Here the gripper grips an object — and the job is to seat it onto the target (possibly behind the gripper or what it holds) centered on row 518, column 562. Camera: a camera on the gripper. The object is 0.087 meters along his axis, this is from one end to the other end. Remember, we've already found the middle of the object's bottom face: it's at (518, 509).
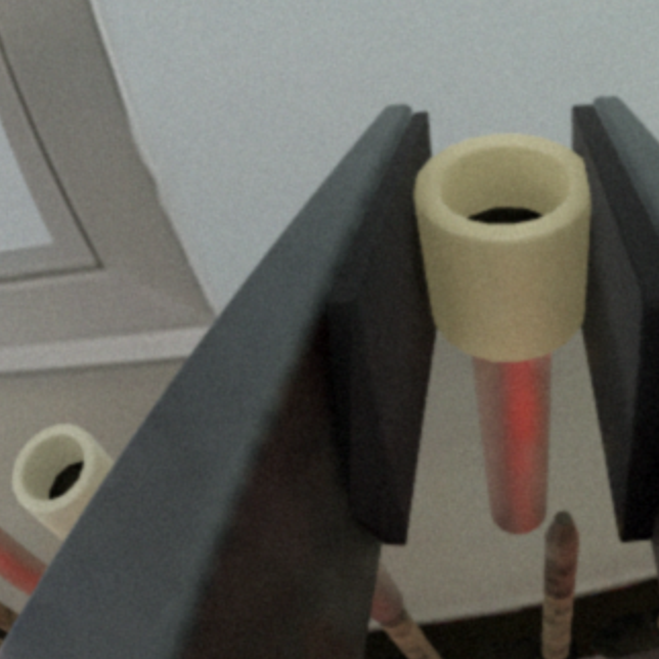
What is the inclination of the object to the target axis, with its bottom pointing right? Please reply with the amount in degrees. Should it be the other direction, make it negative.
-1
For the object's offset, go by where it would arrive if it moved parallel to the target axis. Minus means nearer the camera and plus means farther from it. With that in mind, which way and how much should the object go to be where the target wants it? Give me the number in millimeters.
+4 mm
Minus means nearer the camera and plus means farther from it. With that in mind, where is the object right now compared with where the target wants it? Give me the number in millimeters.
-4 mm
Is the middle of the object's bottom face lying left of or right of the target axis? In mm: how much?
10 mm left
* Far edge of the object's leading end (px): (518, 485)
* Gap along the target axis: 13 mm
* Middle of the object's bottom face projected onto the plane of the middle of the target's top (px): (520, 532)
